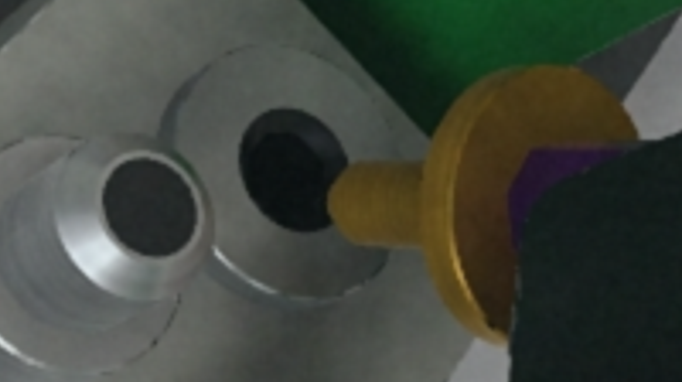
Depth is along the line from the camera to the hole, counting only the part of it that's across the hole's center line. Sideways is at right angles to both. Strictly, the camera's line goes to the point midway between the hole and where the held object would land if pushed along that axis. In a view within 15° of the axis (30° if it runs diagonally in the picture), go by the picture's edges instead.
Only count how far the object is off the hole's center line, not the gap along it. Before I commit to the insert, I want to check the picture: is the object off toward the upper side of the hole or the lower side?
It's off toward the lower side in the picture.

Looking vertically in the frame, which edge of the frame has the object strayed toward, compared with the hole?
The bottom edge

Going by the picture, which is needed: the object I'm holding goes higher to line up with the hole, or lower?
higher

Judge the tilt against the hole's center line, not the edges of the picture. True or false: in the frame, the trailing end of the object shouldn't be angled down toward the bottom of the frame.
True
